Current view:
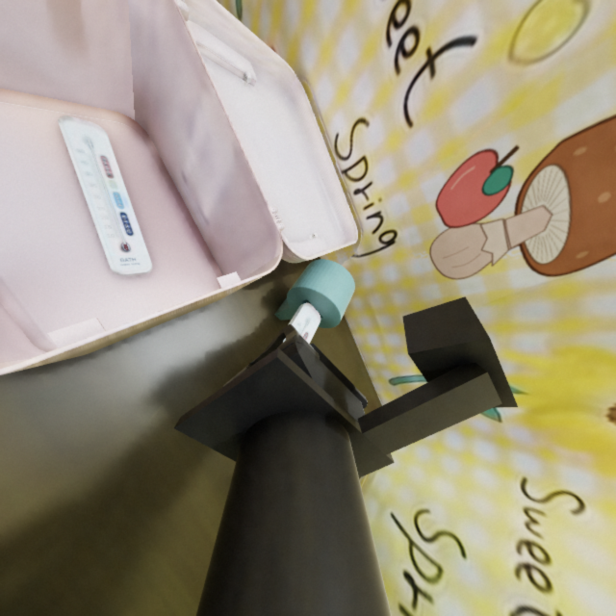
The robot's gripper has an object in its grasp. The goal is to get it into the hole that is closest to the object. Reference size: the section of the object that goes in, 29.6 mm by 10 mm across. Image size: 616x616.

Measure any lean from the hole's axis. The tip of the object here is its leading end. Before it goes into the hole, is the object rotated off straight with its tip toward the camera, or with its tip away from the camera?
It's rotated with its tip away from the camera.
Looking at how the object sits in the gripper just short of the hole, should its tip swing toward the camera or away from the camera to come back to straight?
Its tip should swing 5° toward the camera.
